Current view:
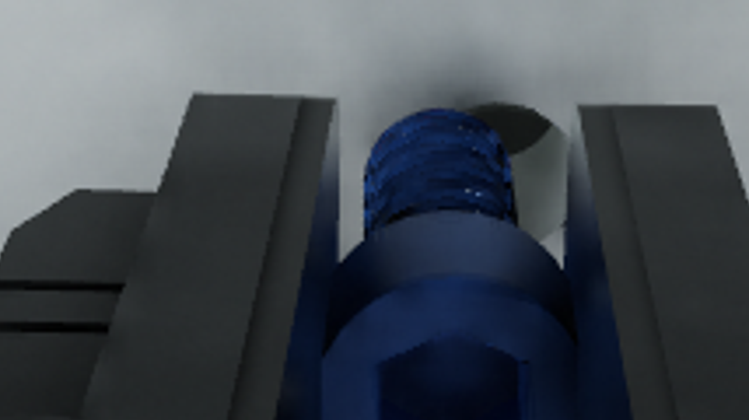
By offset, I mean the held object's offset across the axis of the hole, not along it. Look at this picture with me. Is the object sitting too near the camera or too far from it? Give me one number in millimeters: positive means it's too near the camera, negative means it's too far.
+2 mm

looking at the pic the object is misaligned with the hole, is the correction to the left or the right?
to the right
